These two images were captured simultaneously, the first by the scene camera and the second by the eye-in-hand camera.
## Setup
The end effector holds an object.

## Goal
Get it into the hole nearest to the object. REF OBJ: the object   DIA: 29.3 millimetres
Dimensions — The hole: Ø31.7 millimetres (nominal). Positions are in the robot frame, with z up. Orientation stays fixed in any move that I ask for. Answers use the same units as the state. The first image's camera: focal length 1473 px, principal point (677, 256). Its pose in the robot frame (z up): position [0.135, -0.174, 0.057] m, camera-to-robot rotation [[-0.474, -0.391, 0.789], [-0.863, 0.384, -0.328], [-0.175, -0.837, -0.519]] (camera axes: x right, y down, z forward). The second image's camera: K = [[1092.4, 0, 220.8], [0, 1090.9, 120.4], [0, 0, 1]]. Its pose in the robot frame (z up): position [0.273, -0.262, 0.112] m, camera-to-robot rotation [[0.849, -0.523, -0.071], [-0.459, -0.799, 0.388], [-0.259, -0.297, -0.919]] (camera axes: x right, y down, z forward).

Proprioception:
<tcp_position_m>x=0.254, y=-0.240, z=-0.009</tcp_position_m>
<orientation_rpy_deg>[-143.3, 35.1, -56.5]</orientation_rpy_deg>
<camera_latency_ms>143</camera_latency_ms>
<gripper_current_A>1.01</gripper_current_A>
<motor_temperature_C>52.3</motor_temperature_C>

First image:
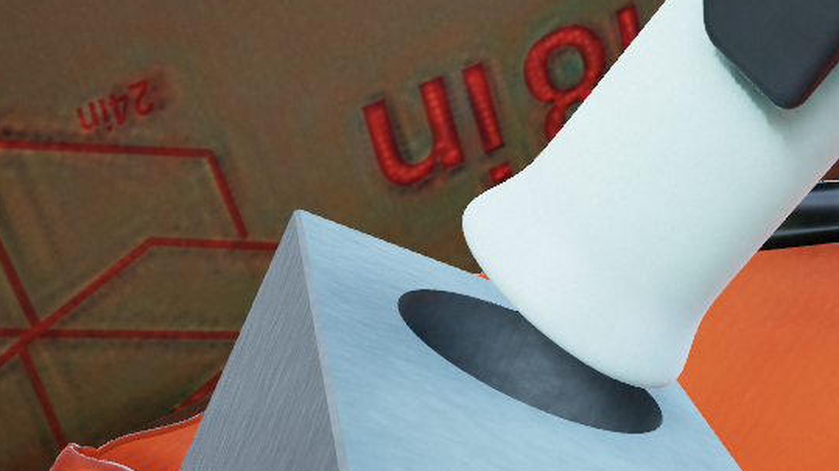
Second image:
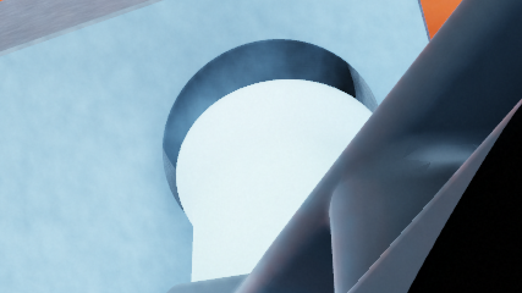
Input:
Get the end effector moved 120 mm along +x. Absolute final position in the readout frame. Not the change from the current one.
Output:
x=0.374, y=-0.240, z=-0.009
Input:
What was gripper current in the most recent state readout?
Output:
1.01 A
